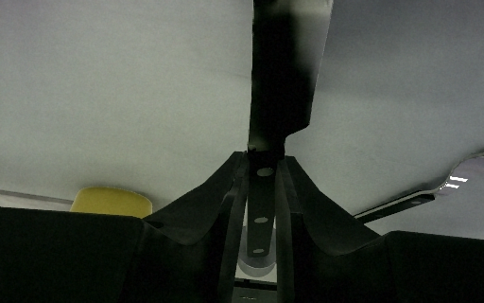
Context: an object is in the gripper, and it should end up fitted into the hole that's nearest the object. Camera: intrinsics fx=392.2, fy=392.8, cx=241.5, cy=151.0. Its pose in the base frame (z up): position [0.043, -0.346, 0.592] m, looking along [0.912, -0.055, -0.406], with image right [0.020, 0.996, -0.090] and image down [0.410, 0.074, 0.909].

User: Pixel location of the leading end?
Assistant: (257, 253)
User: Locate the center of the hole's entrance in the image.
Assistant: (258, 244)
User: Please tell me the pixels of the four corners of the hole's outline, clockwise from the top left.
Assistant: (246, 236), (272, 239), (271, 252), (245, 250)
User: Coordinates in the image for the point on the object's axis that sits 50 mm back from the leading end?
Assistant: (260, 221)
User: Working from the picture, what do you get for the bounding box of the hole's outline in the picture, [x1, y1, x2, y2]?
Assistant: [245, 236, 272, 252]
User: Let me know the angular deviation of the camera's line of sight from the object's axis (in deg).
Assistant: 18°
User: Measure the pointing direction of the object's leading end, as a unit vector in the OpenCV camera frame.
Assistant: [0.01, 0.53, 0.85]
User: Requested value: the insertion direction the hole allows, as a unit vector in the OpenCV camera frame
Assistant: [0.00, 0.41, 0.91]
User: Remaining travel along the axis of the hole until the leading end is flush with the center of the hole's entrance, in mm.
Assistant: Unclear from nearly end-on: about 0 to 6 mm. A look from the side would help.
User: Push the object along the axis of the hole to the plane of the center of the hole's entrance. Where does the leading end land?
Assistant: (257, 254)
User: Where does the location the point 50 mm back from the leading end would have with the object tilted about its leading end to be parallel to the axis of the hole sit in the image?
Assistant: (260, 235)
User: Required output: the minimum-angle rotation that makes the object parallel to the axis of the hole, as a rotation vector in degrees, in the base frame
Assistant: [0, 8, -1]
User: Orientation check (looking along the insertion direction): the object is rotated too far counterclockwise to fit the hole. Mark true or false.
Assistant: True
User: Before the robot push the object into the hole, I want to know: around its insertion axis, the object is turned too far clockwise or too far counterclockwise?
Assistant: Too far counterclockwise
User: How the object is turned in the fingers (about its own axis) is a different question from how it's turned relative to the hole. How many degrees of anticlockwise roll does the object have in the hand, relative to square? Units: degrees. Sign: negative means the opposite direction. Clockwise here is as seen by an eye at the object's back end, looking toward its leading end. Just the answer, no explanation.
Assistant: 10
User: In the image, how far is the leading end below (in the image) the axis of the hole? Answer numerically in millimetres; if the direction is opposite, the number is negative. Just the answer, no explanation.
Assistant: 5.8
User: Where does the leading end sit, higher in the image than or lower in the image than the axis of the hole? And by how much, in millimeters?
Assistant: lower, 5.8 mm
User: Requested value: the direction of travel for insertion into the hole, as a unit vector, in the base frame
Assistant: [1.00, -0.02, 0.00]
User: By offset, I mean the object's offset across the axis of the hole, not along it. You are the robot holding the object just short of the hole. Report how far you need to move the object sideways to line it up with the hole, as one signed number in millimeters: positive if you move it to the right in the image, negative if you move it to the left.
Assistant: +1.2 mm
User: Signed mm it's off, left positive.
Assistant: 1.2 mm
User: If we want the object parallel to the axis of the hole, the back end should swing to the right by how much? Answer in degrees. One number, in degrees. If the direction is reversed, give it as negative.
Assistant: 0
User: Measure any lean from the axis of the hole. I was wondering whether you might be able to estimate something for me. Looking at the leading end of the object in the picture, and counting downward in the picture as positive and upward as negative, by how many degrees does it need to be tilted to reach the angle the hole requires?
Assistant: -8°
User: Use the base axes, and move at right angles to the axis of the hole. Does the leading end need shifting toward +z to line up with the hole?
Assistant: no
